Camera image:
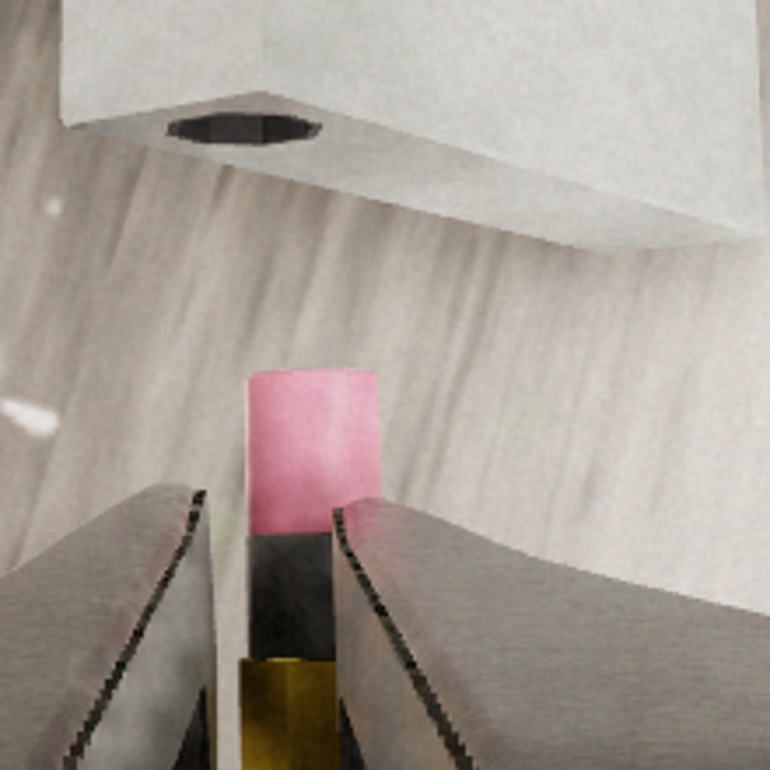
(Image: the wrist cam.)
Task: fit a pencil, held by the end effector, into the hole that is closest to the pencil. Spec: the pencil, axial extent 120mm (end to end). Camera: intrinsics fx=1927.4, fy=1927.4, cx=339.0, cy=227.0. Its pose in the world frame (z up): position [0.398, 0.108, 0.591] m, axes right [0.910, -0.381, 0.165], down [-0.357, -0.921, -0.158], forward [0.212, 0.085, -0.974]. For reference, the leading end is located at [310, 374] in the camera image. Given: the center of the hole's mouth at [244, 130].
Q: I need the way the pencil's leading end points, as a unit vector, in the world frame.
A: [0.36, 0.93, -0.02]
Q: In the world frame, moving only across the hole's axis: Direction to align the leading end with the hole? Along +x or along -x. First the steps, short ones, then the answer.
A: Move right ≈ -3.9 mm, along [0.92, -0.37, 0.13]
Move to the far side ≈ 8.1 mm, along [0.12, -0.05, -0.99]
x: -3.9 × 0.92 + 8.1 × 0.12 = -2.6 mm
Answer: -x
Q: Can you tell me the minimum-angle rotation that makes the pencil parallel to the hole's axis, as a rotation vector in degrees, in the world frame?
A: [1, 0, -1]
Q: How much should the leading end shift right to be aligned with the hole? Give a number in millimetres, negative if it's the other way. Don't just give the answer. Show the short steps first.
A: Leading end at [310, 374], hole at [244, 130]
Gap along the axis ≈ 16.3 mm
Pushed straight in, it lands at [307, 101]
Its miss has a component of 63.7 px right
Scale that way ≈ 16.2 px/mm
Offset = 63.7 / 16.2 = 3.9 mm
Answer: -3.9
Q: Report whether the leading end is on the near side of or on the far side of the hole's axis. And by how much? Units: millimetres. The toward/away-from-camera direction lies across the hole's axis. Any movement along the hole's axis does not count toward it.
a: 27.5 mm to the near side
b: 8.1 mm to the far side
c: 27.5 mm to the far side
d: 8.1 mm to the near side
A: d
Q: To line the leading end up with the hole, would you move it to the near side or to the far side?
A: Far side
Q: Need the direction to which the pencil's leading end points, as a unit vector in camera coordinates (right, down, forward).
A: [-0.03, -0.98, 0.17]
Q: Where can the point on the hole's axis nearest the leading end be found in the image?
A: [245, 385]
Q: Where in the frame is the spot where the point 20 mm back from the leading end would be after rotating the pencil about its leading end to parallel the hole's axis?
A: [313, 726]
